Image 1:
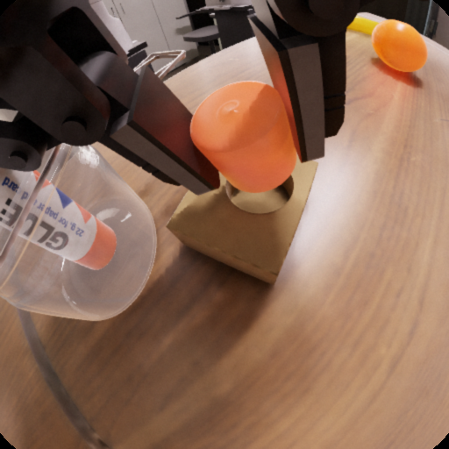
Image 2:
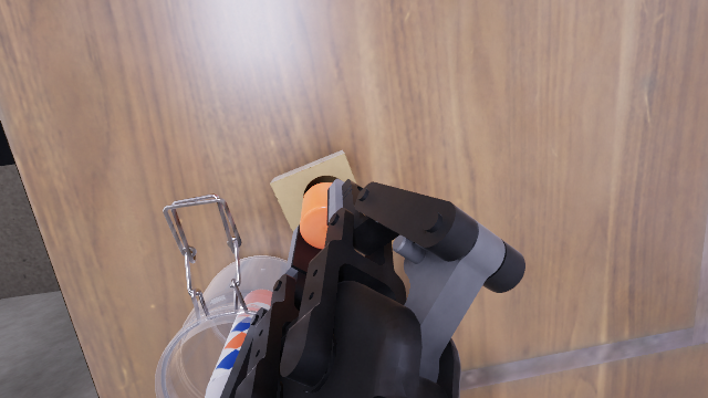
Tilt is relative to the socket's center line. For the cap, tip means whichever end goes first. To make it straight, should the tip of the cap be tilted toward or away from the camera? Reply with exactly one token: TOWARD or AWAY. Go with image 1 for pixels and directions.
TOWARD
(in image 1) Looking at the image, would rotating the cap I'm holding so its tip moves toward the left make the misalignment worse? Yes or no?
No
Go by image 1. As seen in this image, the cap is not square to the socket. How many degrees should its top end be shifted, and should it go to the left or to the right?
14 degrees, to the right
